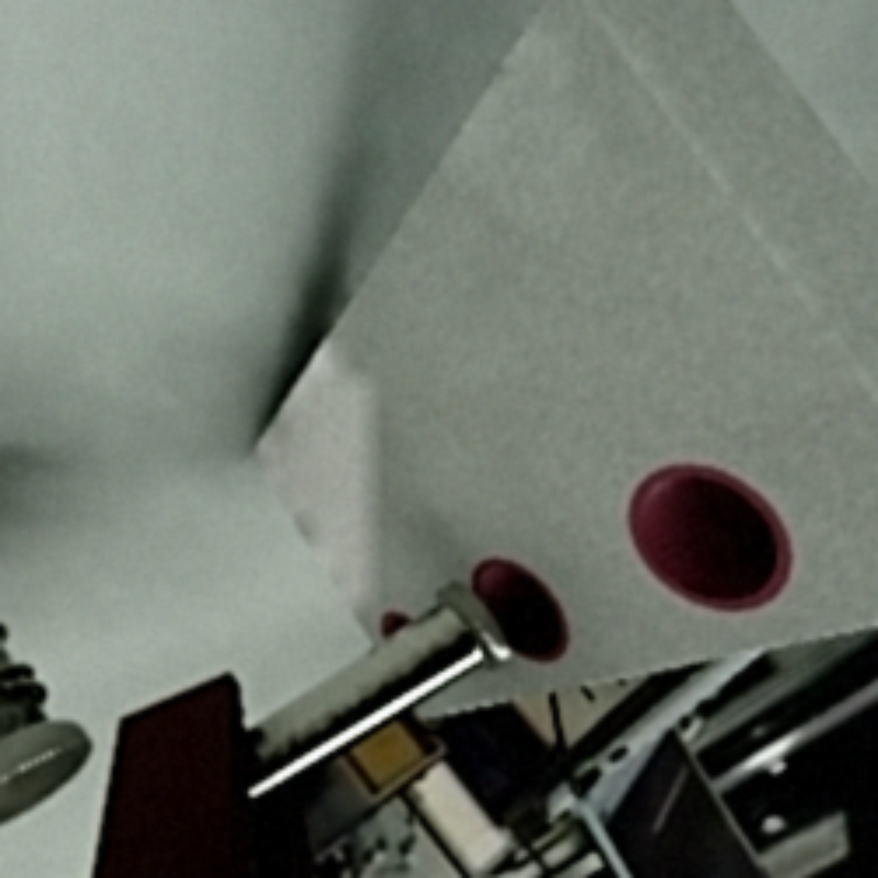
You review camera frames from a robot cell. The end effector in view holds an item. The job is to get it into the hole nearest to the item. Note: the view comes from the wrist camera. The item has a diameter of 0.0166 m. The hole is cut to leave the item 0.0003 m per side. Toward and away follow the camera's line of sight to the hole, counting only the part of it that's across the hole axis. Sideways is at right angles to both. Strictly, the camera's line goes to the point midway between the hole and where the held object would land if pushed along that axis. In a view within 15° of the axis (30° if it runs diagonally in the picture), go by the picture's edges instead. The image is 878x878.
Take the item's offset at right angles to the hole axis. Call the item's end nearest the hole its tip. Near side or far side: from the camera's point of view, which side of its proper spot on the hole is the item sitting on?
Near side
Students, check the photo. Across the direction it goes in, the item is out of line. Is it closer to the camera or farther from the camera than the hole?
Closer
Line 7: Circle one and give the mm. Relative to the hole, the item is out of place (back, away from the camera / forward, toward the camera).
Forward, toward the camera, 2.1 mm
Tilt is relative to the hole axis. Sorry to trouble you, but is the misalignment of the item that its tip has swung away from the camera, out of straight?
No
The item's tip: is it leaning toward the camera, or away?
toward
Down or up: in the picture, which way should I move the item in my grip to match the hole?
down
